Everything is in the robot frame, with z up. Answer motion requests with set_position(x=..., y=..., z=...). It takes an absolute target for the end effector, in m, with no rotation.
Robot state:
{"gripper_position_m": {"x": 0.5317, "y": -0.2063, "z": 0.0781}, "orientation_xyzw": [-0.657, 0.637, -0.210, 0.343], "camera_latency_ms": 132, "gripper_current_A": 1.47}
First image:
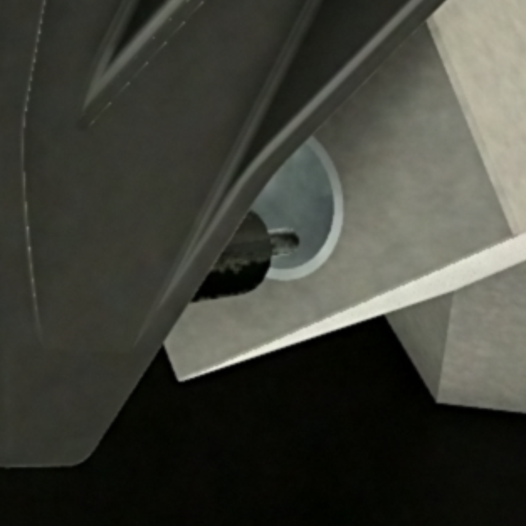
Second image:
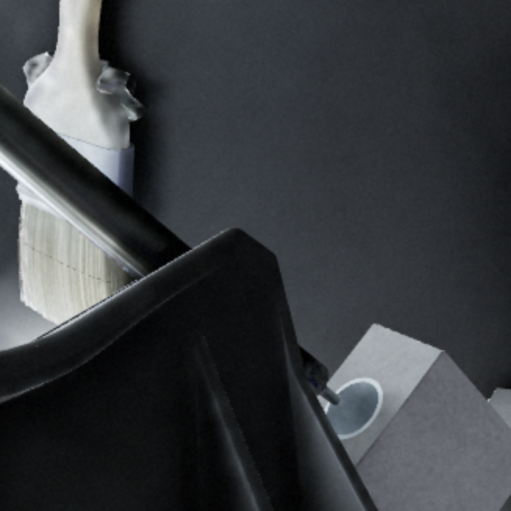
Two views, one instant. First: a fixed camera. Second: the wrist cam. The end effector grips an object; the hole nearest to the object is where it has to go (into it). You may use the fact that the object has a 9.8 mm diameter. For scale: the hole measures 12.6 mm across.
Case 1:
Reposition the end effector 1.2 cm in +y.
set_position(x=0.5317, y=-0.1943, z=0.0781)
